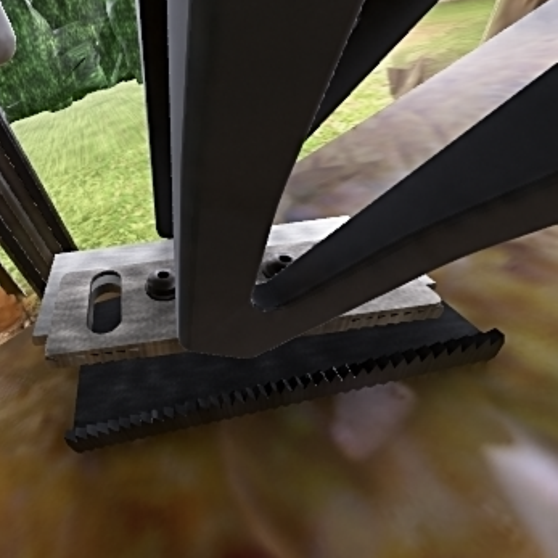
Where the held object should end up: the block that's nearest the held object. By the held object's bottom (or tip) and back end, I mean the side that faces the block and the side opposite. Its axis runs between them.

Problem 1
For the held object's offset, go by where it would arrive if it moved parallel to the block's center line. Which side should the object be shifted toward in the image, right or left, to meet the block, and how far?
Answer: Right, 2.1 mm
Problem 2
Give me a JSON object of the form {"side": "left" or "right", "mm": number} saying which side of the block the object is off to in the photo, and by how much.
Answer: {"side": "left", "mm": 2.1}
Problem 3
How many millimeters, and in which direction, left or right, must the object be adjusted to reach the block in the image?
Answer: 2.1 mm, right
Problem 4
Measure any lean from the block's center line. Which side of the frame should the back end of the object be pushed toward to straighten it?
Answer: Left
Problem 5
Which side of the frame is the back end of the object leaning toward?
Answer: Right
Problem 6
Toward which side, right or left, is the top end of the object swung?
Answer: right
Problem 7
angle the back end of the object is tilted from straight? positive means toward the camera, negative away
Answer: -2°
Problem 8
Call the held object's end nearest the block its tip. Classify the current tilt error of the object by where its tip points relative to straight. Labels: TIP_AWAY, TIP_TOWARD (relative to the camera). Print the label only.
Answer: TIP_TOWARD
